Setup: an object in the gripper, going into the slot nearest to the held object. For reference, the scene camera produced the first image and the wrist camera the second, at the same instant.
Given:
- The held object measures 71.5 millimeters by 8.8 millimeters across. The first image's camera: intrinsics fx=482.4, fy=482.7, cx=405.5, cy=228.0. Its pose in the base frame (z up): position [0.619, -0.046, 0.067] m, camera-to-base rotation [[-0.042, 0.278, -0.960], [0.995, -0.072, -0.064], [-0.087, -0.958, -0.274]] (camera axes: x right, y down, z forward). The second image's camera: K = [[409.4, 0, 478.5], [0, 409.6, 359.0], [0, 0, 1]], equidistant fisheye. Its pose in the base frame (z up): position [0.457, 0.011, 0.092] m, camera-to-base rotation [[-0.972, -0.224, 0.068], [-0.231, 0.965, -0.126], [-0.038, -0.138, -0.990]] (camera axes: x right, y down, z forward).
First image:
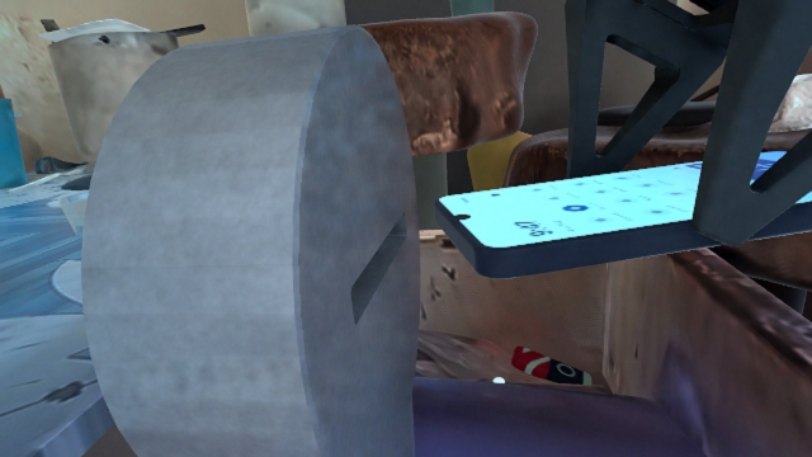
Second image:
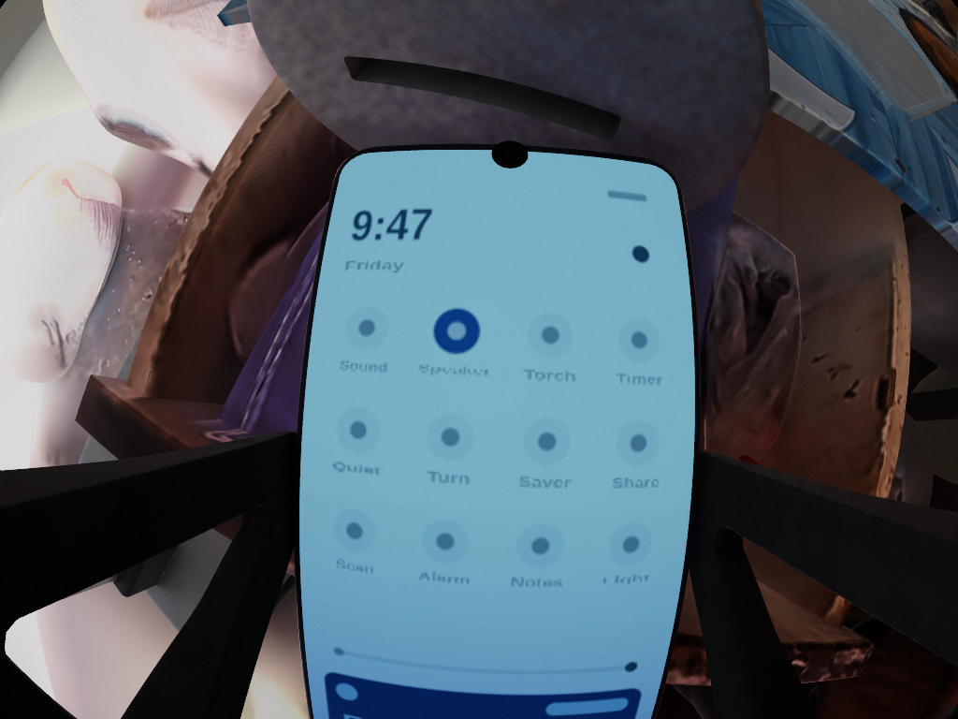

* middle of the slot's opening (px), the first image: [385, 256]
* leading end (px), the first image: [450, 231]
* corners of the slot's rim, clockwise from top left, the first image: [404, 210], [407, 236], [355, 327], [350, 288]
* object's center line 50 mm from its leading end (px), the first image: [593, 211]
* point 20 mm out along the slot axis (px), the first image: [450, 254]
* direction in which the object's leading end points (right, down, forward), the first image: [-0.98, 0.14, -0.11]
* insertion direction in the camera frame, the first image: [-0.98, 0.03, 0.19]
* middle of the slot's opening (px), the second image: [472, 87]
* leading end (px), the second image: [509, 153]
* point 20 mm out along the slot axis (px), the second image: [439, 145]
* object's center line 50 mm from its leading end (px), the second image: [501, 397]
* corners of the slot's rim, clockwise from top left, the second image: [342, 55], [624, 117], [614, 143], [352, 80]
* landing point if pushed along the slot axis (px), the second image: [536, 96]
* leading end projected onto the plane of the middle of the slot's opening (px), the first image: [394, 233]
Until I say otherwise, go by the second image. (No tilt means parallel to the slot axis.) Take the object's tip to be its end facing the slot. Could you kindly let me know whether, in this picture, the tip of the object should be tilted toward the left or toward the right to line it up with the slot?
The tip should be tilted toward the right.
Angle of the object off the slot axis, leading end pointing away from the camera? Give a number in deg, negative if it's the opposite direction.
6.9
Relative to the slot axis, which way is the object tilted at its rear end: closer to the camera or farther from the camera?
closer
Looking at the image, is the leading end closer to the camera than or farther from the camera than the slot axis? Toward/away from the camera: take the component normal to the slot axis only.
closer
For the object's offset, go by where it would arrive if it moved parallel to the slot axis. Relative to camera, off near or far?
Near
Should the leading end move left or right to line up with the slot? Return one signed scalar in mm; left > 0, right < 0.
14
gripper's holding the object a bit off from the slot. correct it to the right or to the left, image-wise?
to the left
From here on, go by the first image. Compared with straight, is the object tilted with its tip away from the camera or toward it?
It's tilted with its tip toward the camera.
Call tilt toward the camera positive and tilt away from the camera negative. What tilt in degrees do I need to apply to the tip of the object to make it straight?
-17.0°
